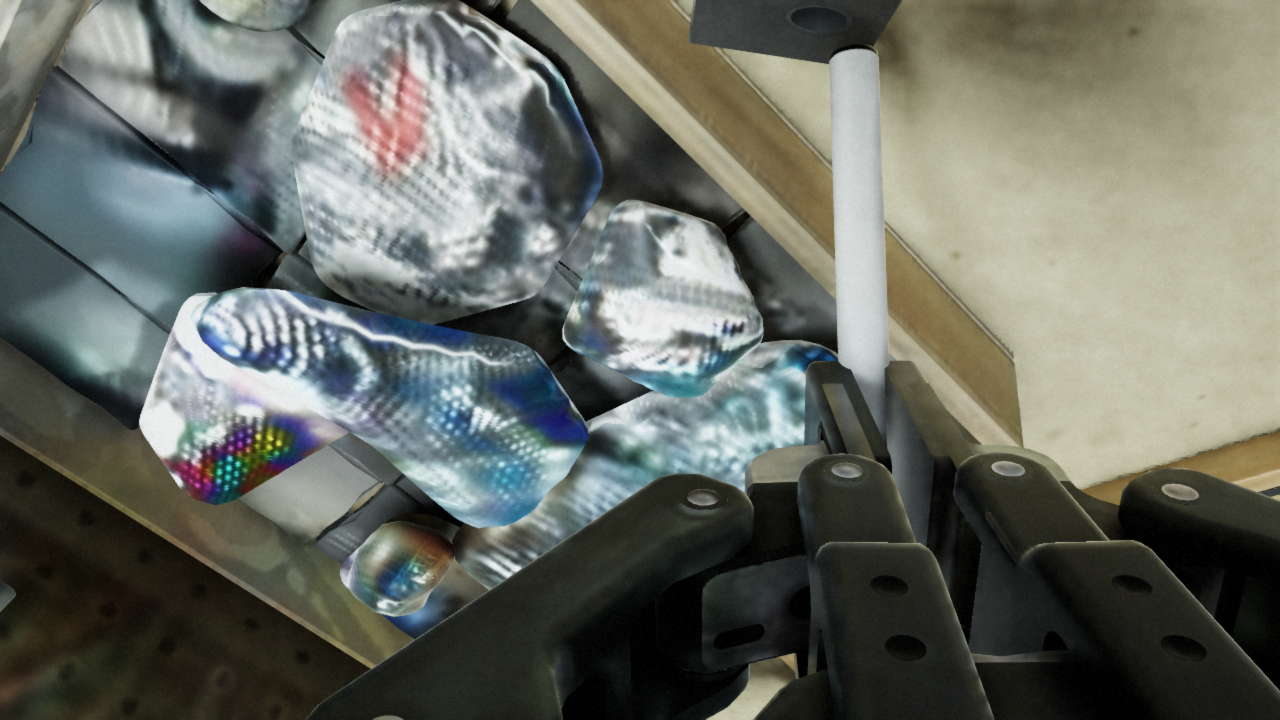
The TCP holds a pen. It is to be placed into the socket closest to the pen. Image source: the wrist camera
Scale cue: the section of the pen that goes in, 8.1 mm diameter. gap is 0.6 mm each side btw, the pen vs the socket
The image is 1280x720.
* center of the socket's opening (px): (819, 19)
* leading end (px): (853, 52)
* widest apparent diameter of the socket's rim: 57 px
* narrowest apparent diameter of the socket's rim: 24 px
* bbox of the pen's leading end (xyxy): [829, 42, 878, 62]
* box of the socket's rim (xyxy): [790, 7, 847, 31]
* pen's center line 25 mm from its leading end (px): (858, 197)
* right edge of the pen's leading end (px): (878, 50)
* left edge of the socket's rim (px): (790, 17)
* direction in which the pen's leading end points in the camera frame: [-0.01, -0.99, 0.10]
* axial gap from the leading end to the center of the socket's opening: 0.003 m
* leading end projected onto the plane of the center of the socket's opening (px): (856, 33)
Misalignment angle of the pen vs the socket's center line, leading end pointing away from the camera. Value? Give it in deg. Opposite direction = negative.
1
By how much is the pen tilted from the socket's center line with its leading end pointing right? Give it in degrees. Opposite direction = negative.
-10
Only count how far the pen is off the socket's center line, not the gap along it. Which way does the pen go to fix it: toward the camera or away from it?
Toward the camera, 4 mm.
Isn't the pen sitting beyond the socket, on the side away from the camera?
Yes
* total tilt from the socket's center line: 10°
